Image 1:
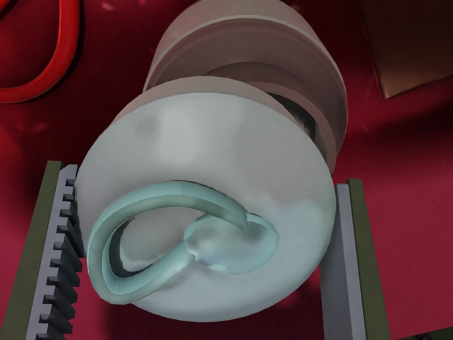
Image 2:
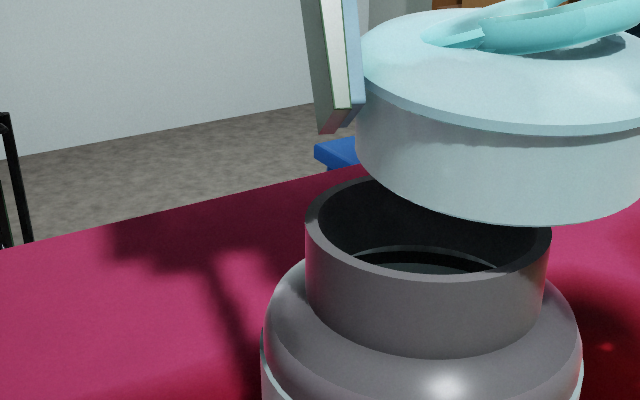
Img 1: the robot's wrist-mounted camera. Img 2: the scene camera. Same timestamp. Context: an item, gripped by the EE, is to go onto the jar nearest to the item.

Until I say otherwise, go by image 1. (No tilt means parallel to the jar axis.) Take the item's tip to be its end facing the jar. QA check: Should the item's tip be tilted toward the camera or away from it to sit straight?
The tip should be tilted 5° toward the camera.
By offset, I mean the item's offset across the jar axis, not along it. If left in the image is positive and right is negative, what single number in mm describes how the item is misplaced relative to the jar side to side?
+14.1 mm
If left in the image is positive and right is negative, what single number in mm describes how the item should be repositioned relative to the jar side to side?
-14.1 mm
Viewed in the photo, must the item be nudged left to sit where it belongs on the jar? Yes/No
No
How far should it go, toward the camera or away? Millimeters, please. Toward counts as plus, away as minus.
-4.4 mm
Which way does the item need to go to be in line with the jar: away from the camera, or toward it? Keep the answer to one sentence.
It needs to go away from the camera.
